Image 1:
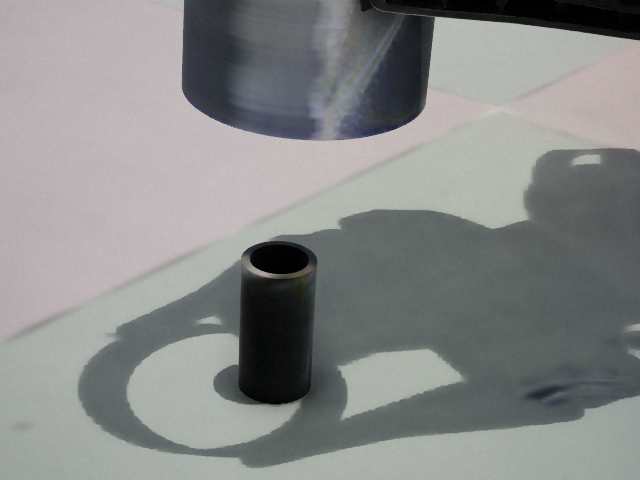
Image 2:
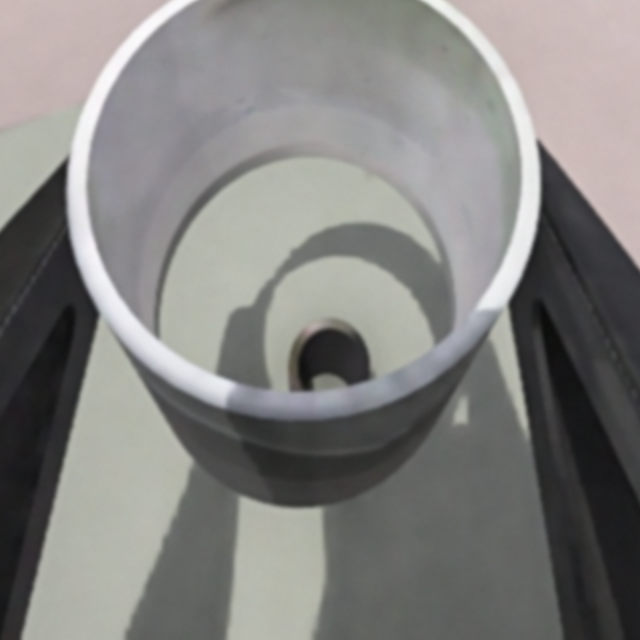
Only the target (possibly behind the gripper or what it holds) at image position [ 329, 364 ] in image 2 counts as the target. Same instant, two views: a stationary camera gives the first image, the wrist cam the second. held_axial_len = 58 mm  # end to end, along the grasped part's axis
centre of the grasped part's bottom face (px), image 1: (304, 90)
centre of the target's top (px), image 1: (279, 258)
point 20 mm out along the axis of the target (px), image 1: (282, 182)
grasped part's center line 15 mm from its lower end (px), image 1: (308, 26)
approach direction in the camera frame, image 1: [-0.05, 0.87, 0.48]
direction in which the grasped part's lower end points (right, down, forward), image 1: [-0.07, 0.88, 0.47]
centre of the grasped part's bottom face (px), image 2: (306, 297)
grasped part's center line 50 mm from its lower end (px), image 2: (307, 162)
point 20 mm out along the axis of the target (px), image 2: (331, 333)
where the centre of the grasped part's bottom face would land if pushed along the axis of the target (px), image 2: (307, 373)
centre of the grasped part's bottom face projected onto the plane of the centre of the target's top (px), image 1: (295, 265)

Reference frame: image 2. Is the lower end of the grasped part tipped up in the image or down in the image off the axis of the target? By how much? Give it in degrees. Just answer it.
up, 1.4 deg

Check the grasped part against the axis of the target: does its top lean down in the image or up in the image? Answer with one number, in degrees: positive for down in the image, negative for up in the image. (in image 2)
1.4

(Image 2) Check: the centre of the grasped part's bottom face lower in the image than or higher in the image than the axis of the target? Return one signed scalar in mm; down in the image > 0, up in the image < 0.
2
